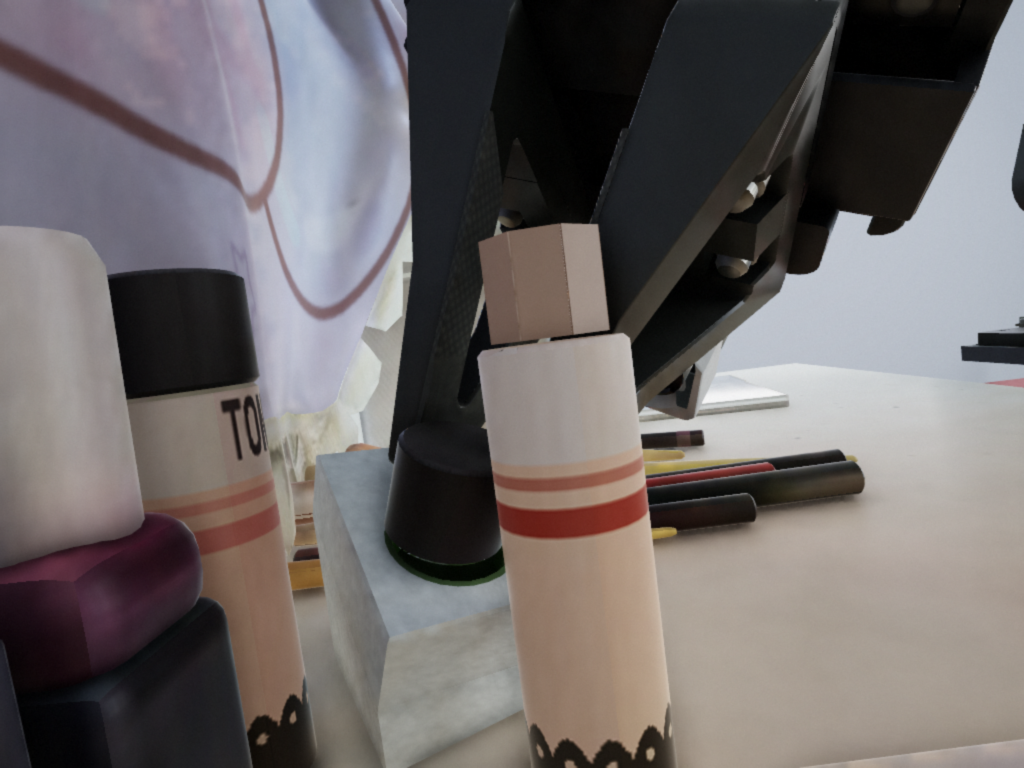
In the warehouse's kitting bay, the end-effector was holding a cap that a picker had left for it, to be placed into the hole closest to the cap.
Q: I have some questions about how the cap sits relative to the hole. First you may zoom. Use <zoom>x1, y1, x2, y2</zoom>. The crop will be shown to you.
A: <zoom>280, 390, 520, 630</zoom>
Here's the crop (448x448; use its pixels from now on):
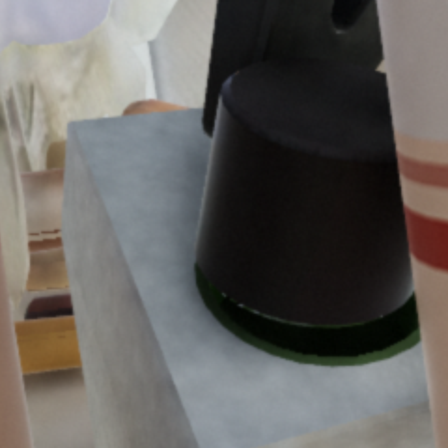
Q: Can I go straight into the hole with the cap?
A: No. Swing the cap's tail end 8° nearer to the camera, pivoting on its leading end. Move the cap 1.6 mm to the right and 1.6 mm further from the camera. Then push it straight in.
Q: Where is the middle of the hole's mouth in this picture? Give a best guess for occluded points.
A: [322, 272]
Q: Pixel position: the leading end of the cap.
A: [306, 264]
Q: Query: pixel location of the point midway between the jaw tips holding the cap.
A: [349, 204]
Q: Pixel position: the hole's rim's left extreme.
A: [209, 253]
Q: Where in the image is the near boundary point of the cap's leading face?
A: [293, 329]
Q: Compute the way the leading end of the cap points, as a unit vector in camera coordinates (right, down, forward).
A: [-0.21, 0.94, 0.27]
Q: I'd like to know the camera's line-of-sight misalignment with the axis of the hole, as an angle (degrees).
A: 50
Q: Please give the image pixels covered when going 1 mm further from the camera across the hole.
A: 7.3
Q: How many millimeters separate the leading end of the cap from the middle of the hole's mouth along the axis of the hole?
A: 1.8 mm
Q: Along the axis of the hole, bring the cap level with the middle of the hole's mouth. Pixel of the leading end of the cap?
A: [303, 280]
